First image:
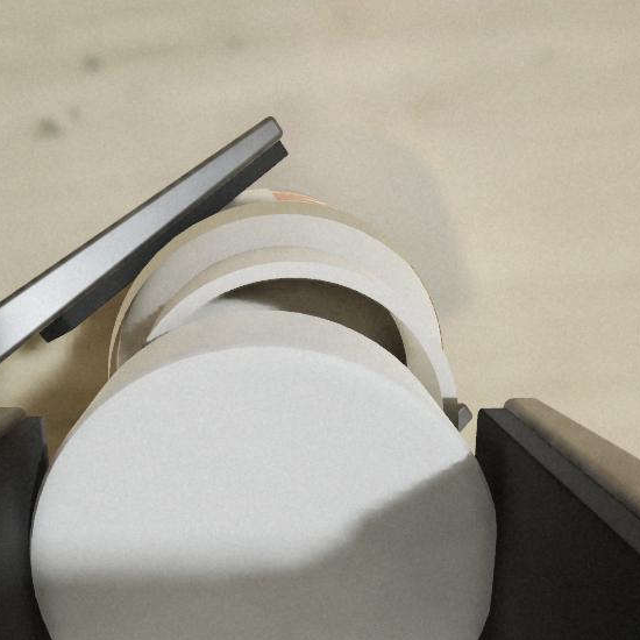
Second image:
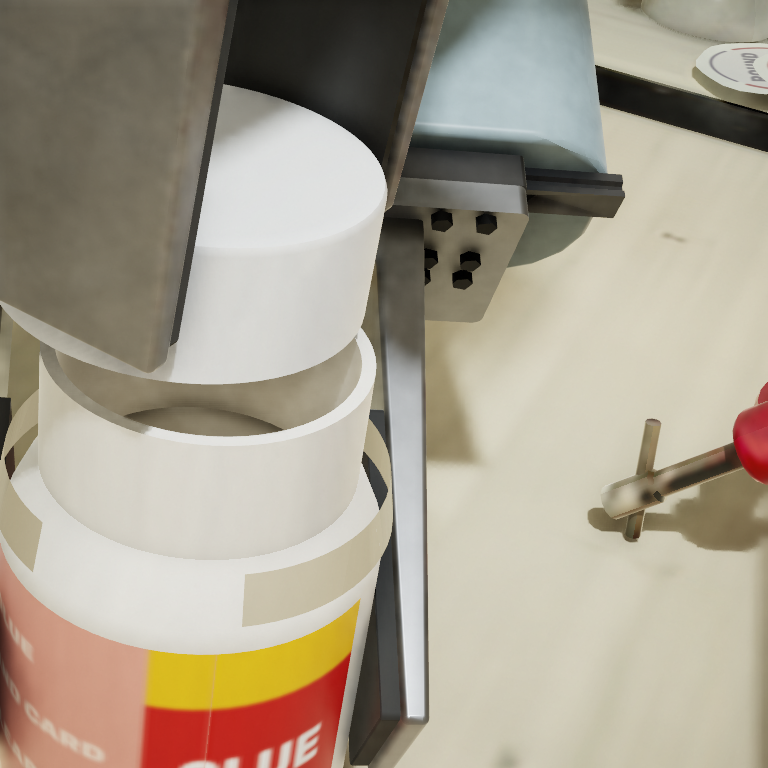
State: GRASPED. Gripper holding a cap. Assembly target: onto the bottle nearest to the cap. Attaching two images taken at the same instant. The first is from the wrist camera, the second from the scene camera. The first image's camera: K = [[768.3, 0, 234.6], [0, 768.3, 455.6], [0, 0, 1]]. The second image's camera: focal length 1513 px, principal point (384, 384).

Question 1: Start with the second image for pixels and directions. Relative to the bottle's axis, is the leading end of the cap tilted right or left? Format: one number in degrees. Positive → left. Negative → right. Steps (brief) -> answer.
Leading end at (181, 280)
10 mm back along its center line: (188, 216)
If it were straight, that would be at (186, 216)
The difference has a component of 2.3 px right
At about 7.37 px/mm, that's 2.3 / 7.37 = 0.3 mm
Its tail end leans asin(0.3 / 10) = 2° that way, so its leading end points left
So: 2
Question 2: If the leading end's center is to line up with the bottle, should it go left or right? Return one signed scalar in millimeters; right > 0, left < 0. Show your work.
Leading end at (181, 280), bottle at (211, 345)
Gap along the axis ≈ 5.8 mm
Pushed straight on, it lands at (178, 315)
Its miss has a component of 34.9 px left
Scale that way ≈ 7.16 px/mm
Offset = 34.9 / 7.16 = 4.9 mm
So: 4.9
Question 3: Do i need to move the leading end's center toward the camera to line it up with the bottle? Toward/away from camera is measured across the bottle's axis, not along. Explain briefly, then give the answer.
The second image: leading end at (181, 280), bottle at (211, 345)
The first image: leading end at (261, 505), bottle at (288, 434)
Let g be the gap along the axis, d the offset away from the second image's camera, and s the offset to the right in the second image
s ≈ -4.9 mm
In the second image it looks 8.8 mm out along the axis: 0.85 g + 0.52 d + 0.01 s = 8.8
In the first image it looks -4.9 mm across the axis (right is positive): -0.92 d - 0.4 s = -4.9
Solving: g = 5.8 mm, d = 7.5 mm
So: yes
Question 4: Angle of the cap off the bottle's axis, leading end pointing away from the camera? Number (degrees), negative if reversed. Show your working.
Leading end at (181, 280)
10 mm back along its center line: (188, 216)
If it were straight, that would be at (186, 216)
The difference has a component of 0.1 px toward the camera
At about 3.32 px/mm, that's 0.1 / 3.32 = 0.0 mm
Its tail end leans asin(0.0 / 10) = 0° that way
So: 0
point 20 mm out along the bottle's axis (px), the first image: (297, 494)
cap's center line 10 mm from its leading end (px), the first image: (262, 538)
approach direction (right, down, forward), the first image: [0.02, -0.37, 0.93]
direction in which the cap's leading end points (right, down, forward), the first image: [0.03, -0.34, 0.94]
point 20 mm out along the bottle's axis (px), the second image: (223, 217)
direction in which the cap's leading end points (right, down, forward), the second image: [-0.17, 0.83, 0.53]
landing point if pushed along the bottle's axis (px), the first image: (261, 488)
